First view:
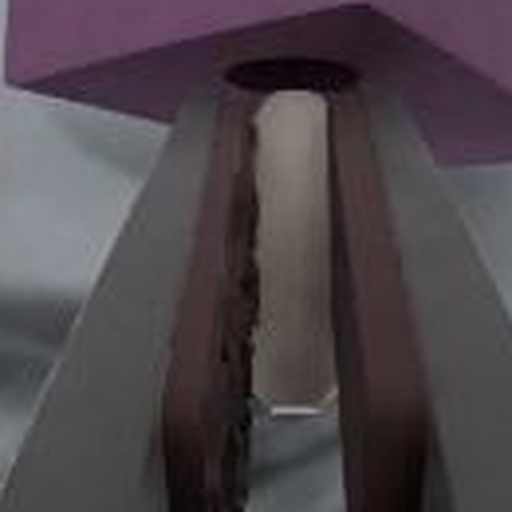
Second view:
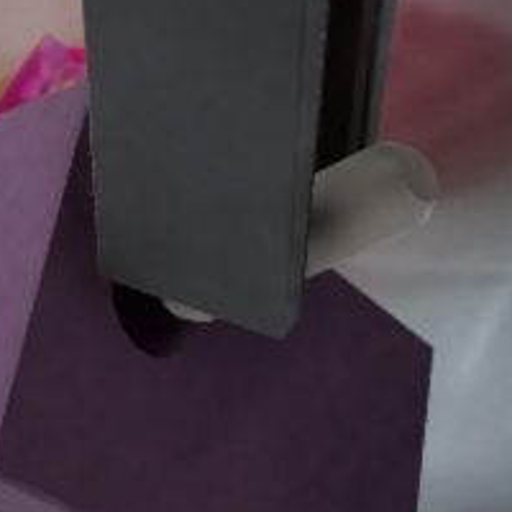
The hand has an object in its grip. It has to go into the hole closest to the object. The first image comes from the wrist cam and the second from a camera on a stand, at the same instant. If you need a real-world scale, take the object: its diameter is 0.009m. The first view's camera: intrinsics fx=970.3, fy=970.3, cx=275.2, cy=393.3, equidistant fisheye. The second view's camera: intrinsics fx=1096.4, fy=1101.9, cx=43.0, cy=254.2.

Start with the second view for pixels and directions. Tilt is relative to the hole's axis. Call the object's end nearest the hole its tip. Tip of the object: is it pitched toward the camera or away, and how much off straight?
Away, 4.5°
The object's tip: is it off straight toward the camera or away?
Away, by 4.5°.
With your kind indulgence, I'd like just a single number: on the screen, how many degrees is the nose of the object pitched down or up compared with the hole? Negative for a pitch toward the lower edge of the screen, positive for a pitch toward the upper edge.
-10.7°
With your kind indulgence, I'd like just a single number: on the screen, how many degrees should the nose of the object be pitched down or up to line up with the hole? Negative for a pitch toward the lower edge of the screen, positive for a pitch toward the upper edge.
+10.7°
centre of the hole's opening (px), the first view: (292, 76)
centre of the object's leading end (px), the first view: (294, 100)
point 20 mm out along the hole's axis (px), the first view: (291, 264)
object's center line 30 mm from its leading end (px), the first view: (294, 382)
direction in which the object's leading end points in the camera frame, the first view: [0.01, -0.99, 0.15]
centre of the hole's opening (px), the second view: (157, 292)
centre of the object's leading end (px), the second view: (176, 289)
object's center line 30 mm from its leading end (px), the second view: (394, 186)
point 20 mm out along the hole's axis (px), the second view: (307, 264)
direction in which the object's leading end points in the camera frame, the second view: [-0.56, 0.33, 0.76]
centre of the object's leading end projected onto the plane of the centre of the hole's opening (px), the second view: (159, 292)
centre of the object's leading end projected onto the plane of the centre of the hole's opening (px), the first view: (294, 77)
